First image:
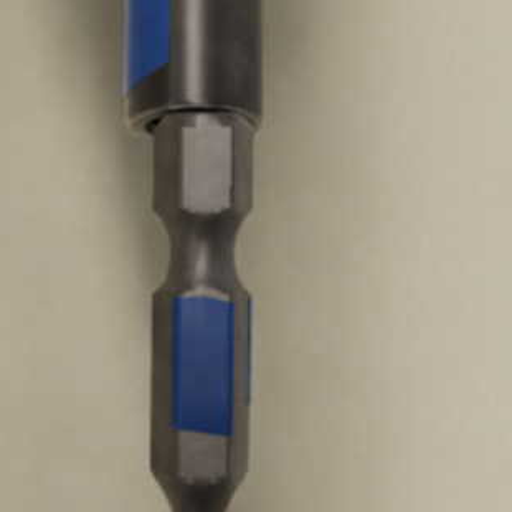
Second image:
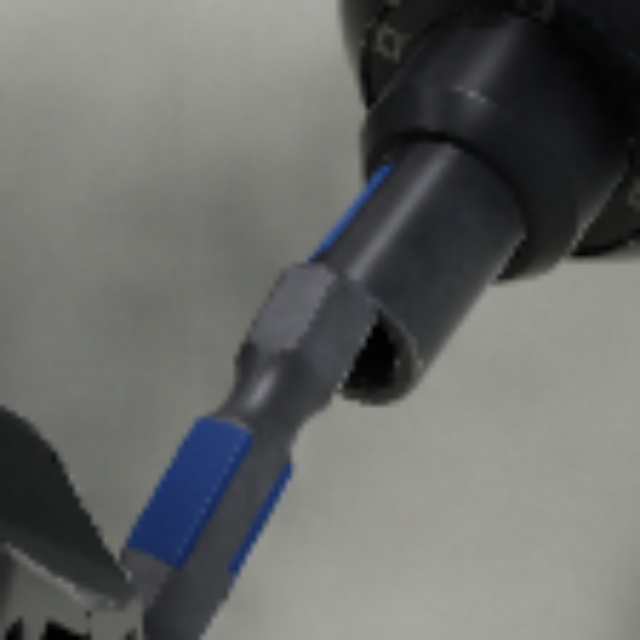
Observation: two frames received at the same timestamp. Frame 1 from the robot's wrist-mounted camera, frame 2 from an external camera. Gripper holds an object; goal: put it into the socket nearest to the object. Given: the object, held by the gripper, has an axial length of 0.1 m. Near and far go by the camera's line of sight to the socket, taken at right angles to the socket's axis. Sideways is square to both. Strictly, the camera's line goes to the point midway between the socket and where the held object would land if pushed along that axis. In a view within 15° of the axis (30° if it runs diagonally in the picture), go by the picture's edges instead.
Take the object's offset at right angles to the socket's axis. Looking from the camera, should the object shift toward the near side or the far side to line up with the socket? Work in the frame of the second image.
Far side

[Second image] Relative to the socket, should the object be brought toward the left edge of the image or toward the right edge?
It should be brought toward the right edge.

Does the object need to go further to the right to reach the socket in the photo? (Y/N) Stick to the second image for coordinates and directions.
Y

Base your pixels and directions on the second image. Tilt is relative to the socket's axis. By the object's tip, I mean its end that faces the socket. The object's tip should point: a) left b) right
b

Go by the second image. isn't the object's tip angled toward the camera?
yes
